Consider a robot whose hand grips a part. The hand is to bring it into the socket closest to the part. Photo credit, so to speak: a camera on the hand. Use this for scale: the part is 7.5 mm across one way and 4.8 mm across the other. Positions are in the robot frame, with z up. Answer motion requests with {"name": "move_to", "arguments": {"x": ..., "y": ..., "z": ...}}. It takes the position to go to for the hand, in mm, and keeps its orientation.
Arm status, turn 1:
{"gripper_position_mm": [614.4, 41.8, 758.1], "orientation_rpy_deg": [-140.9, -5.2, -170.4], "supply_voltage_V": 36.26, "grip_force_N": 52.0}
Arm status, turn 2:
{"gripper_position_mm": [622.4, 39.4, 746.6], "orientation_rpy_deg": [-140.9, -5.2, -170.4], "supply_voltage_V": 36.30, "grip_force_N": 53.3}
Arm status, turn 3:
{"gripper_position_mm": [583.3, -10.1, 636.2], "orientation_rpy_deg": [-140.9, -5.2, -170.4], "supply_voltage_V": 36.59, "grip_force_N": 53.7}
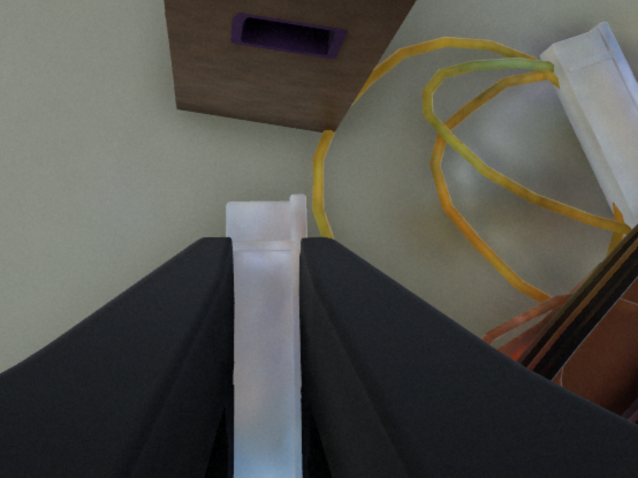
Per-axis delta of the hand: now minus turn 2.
[-39.1, -49.5, -110.4]
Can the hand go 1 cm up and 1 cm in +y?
{"name": "move_to", "arguments": {"x": 583.3, "y": -0.1, "z": 646.2}}
